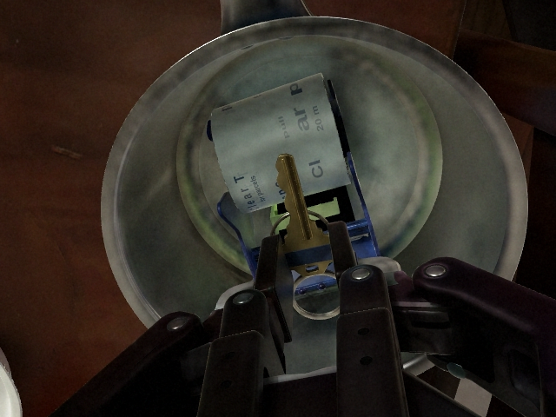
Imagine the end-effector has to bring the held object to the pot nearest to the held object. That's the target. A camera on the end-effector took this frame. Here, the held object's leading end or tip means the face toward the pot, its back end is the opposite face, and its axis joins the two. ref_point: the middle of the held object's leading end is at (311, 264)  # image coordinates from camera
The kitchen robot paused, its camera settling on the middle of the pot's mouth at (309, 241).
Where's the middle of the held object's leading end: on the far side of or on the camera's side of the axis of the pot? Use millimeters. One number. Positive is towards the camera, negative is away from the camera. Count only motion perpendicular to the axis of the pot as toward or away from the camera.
-9.3
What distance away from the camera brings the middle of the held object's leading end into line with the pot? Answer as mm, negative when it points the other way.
-9.3
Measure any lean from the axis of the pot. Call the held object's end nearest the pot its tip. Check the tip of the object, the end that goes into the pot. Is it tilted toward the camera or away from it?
Toward the camera
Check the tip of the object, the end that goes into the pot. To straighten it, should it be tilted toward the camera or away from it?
Away from it
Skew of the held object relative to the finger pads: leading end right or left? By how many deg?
0 deg
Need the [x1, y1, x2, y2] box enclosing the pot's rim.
[109, 29, 518, 393]
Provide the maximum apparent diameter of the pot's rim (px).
409 px
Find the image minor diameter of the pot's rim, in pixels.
364 px
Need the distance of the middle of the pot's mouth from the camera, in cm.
18.2 cm
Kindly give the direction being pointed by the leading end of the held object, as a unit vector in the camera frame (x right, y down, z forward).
[0.02, -0.45, 0.89]
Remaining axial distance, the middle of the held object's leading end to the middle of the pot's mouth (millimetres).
1.2 mm
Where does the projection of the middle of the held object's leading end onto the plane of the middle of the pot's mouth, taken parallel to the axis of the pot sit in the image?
(311, 263)
